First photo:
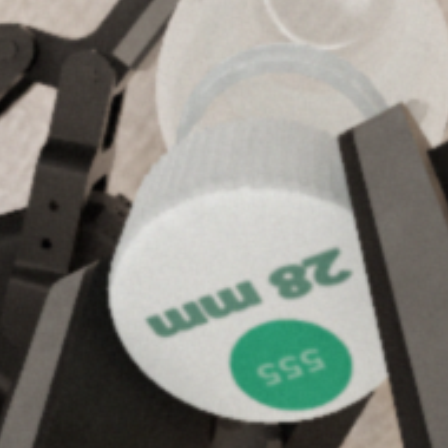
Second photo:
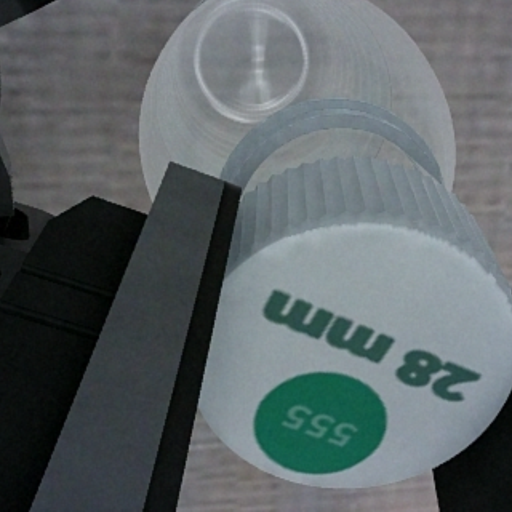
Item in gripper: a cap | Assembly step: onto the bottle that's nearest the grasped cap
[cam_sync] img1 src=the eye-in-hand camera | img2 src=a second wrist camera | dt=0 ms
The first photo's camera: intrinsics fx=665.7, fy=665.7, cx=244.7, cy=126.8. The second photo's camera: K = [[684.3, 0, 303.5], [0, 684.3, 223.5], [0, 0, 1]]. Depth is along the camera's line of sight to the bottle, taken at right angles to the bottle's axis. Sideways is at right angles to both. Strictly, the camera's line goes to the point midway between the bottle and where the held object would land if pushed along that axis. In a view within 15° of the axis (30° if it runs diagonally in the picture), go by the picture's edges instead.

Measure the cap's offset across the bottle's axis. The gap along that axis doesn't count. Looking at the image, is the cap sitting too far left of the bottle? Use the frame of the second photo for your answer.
Yes
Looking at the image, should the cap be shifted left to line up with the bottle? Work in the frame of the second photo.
No
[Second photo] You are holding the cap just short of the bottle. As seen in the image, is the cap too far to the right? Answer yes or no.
No
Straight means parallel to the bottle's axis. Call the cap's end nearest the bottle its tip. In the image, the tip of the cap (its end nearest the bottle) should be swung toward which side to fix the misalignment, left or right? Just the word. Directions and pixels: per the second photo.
left
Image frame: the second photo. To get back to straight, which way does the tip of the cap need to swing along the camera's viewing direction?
Away from the camera
